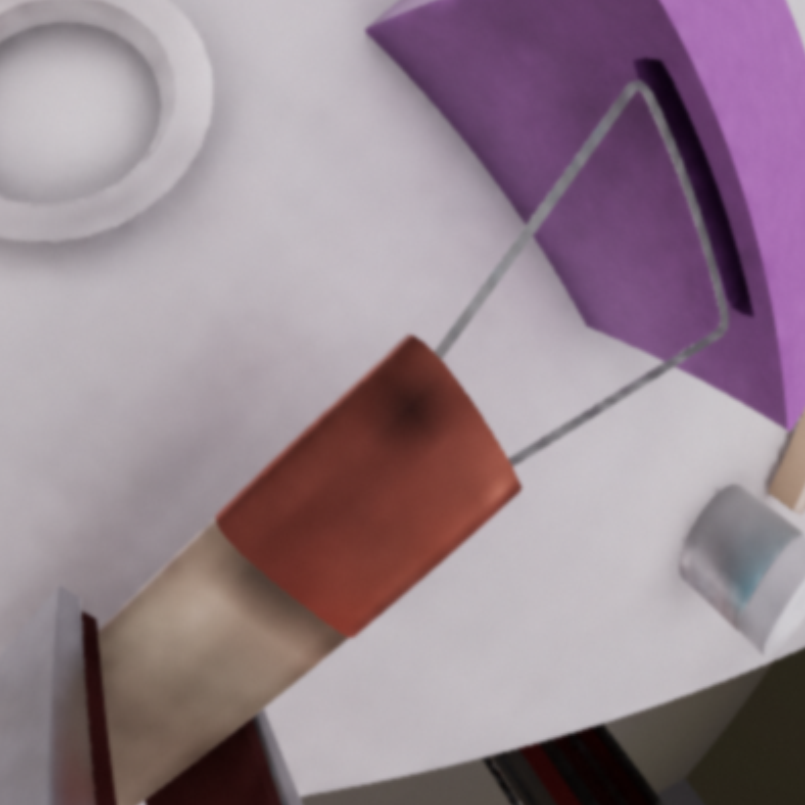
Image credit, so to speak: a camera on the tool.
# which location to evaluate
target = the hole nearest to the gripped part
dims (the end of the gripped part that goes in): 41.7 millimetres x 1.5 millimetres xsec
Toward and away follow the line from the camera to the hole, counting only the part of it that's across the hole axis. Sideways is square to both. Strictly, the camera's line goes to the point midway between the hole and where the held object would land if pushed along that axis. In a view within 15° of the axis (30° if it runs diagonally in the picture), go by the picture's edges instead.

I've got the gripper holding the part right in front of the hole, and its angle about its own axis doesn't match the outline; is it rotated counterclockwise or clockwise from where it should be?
It's rotated 3° counterclockwise from where it should be.
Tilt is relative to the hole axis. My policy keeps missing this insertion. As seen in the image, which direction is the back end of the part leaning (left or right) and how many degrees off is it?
Left, 6 degrees
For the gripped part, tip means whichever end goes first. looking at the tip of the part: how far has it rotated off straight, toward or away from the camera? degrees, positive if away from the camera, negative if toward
+3°
